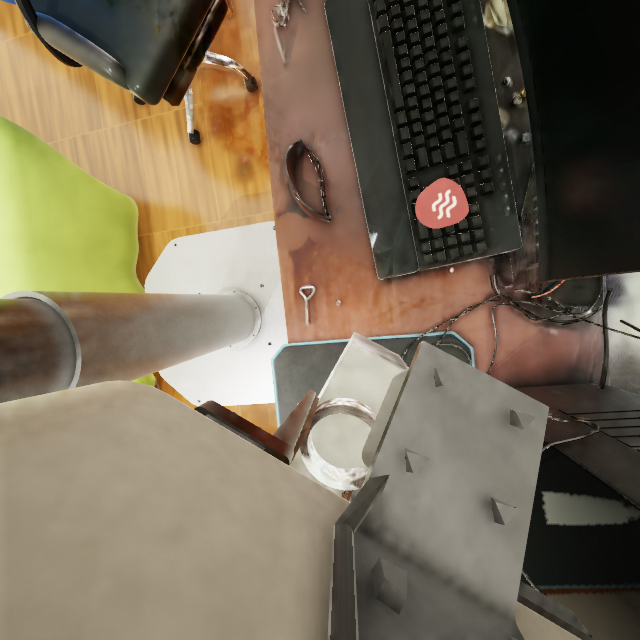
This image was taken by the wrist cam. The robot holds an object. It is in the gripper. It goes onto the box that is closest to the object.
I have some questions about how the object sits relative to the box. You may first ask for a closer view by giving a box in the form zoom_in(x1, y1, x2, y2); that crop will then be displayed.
zoom_in(180, 260, 520, 600)
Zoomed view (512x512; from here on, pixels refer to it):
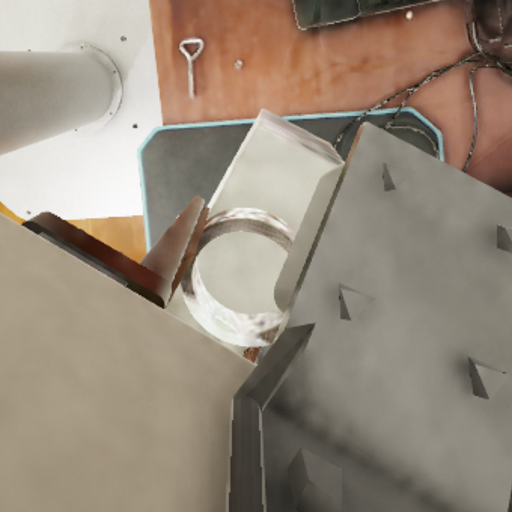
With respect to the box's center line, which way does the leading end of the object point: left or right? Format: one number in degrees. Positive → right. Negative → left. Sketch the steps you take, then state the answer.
Leading end at (247, 266)
10 mm back along its center line: (245, 281)
If it were straight, that would be at (244, 281)
The difference has a component of 0.3 px right
At about 2.99 px/mm, that's 0.3 / 2.99 = 0.1 mm
Its tail end leans asin(0.1 / 10) = 1° that way, so its leading end points left
Final answer: -1
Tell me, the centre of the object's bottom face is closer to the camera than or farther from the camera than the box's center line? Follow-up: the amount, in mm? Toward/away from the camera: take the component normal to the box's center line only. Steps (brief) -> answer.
Leading end at (247, 266), box at (250, 246)
Gap along the axis ≈ 31.3 mm
Pushed straight on, it lands at (252, 232)
Its miss has a component of 14.0 px closer to the camera
Scale that way ≈ 2.21 px/mm
Offset = 14.0 / 2.21 = 6.3 mm
Final answer: closer, 6.3 mm
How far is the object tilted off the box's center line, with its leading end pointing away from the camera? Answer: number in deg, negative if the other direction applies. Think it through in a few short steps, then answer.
If it were straight, the object would be seen about 27° from end-on
It's seen about 28° from end-on
Its tail end leans 28 - 27 = 1° farther from the camera, so its leading end points closer to the camera
Final answer: -1
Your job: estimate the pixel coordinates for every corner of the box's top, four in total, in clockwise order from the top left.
(256, 122), (357, 178), (245, 363), (155, 307)
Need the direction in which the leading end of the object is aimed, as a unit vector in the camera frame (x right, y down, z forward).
[0.15, -0.10, 0.98]
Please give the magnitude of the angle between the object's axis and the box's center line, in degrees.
1°
